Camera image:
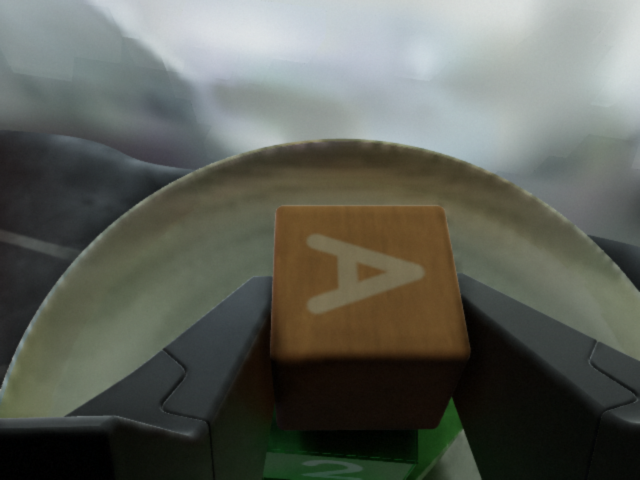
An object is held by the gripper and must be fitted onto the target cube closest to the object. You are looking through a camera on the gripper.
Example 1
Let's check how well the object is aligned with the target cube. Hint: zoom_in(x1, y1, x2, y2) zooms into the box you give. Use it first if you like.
zoom_in(180, 150, 510, 480)
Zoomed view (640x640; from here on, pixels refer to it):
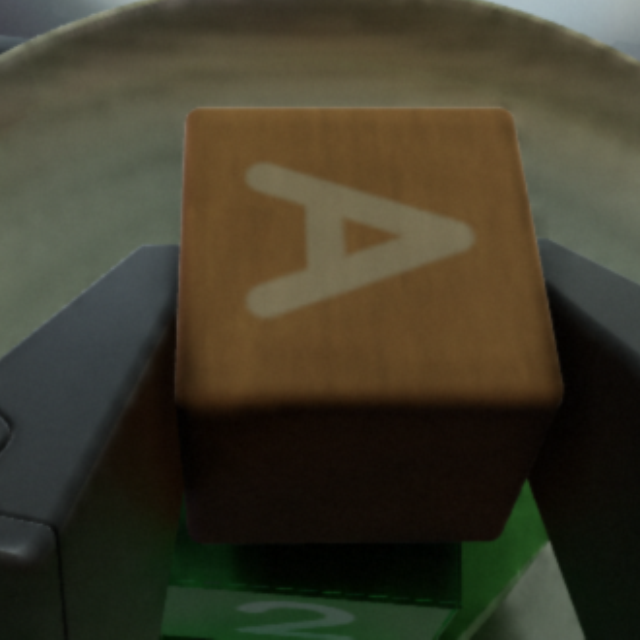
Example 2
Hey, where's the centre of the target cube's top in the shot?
(308, 437)
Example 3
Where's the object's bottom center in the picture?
(337, 404)
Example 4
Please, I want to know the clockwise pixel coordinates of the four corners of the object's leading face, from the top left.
(194, 281), (466, 280), (502, 546), (187, 549)
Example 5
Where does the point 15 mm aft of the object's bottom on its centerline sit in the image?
(348, 326)
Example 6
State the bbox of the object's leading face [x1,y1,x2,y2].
[187, 280, 502, 549]
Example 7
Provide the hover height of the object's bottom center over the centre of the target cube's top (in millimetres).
2.7 mm
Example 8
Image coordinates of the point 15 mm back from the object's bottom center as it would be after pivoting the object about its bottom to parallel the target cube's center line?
(347, 346)
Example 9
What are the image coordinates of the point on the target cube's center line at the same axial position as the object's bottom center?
(309, 428)
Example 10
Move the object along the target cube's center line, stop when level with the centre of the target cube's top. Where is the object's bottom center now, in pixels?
(336, 413)
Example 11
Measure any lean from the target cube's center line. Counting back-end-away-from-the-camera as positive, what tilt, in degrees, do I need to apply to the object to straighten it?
-7 degrees
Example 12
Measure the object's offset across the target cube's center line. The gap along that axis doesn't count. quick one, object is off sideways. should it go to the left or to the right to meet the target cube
to the left
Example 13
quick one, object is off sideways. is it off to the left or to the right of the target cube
to the right
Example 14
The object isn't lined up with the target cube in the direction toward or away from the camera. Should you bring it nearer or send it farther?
Nearer
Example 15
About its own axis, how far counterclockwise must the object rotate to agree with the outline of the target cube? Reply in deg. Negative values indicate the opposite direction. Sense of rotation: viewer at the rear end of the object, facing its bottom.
-5
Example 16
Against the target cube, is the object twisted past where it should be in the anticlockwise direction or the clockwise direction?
anticlockwise
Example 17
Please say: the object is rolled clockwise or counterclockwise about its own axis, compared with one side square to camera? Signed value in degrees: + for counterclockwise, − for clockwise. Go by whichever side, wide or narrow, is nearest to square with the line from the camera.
+10
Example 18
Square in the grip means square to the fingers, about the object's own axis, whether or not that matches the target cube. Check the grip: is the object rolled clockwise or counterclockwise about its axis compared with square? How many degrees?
clockwise, 1°
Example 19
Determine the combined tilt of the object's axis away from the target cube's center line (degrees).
7°
